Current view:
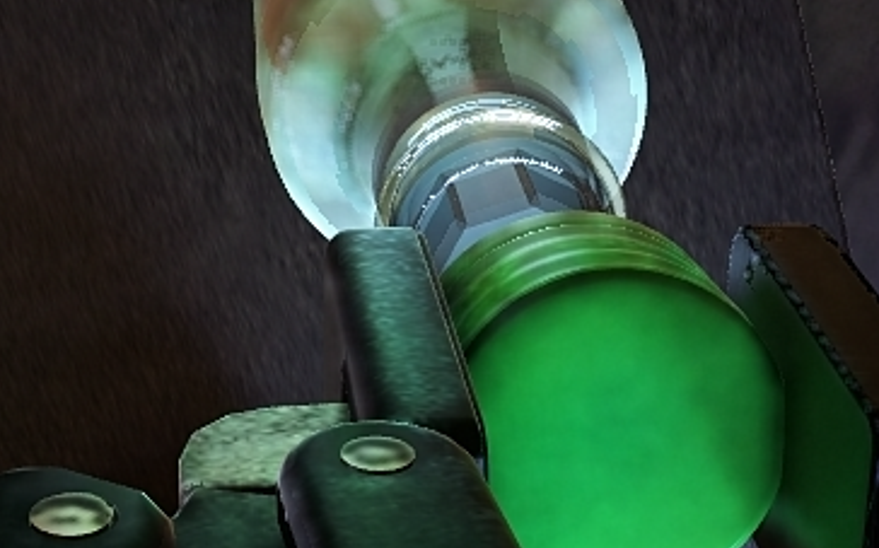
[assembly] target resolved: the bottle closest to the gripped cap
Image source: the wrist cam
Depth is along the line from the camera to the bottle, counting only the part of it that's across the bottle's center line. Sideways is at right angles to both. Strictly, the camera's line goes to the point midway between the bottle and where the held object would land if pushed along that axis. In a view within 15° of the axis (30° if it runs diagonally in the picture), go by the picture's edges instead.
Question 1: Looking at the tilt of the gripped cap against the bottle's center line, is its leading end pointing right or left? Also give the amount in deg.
left, 3.8°

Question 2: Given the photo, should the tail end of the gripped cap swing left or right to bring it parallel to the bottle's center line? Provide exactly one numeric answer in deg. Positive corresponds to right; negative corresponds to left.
-3.8

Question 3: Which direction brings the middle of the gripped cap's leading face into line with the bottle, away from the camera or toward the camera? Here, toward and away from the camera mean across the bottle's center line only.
away

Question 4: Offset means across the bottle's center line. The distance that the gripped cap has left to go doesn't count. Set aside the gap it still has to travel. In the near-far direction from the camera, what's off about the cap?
It's too near the camera.

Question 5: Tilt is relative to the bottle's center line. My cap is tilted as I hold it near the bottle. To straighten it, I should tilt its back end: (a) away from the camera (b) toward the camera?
a

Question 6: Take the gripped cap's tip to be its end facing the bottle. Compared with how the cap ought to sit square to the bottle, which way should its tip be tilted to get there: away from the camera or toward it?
Toward it
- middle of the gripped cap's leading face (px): (568, 367)
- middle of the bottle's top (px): (524, 295)
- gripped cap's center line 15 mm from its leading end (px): (606, 428)
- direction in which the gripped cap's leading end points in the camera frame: [0.03, -0.21, 0.98]
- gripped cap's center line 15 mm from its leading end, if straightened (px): (599, 450)
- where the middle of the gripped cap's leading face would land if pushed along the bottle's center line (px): (514, 226)
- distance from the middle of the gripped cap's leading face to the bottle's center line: 7.0 mm
